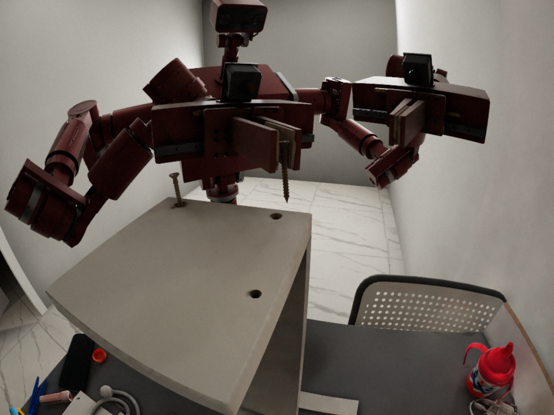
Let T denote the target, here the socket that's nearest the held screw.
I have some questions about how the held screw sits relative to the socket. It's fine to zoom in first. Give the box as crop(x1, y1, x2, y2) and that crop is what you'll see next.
crop(220, 150, 320, 250)
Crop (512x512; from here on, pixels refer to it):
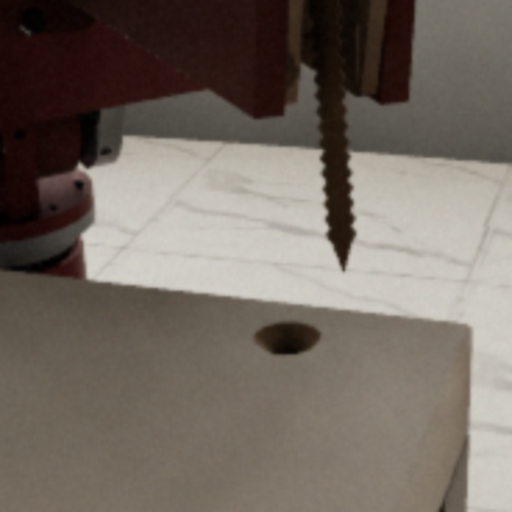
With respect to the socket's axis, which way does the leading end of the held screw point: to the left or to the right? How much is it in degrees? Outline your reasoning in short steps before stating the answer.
Leading end at (344, 274)
30 mm back along its center line: (324, 14)
If it were straight, that would be at (338, 20)
The difference has a component of 13.0 px to the left
At about 9.39 px/mm, that's 13.0 / 9.39 = 1.4 mm
Its top leans asin(1.4 / 30) = 3° that way, so its leading end points to the right
Answer: right, 3°
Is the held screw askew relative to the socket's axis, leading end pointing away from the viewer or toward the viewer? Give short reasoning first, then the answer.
Leading end at (344, 274)
30 mm back along its center line: (324, 14)
If it were straight, that would be at (338, 20)
The difference has a component of 7.6 px away from the viewer
At about 2.37 px/mm, that's 7.6 / 2.37 = 3.2 mm
Its top leans asin(3.2 / 30) = 6° that way, so its leading end points toward the viewer
Answer: toward
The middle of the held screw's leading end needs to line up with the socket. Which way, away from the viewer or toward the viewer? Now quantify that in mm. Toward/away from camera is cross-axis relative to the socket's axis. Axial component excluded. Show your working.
Leading end at (344, 274), socket at (287, 338)
Gap along the axis ≈ 5.1 mm
Pushed straight in, it lands at (344, 313)
Its miss has a component of 23.0 px away from the viewer
Scale that way ≈ 4.14 px/mm
Offset = 23.0 / 4.14 = 5.6 mm
Answer: toward, 5.6 mm
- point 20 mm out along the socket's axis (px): (280, 173)
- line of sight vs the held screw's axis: 70°
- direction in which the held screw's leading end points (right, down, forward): [0.08, 0.93, 0.35]
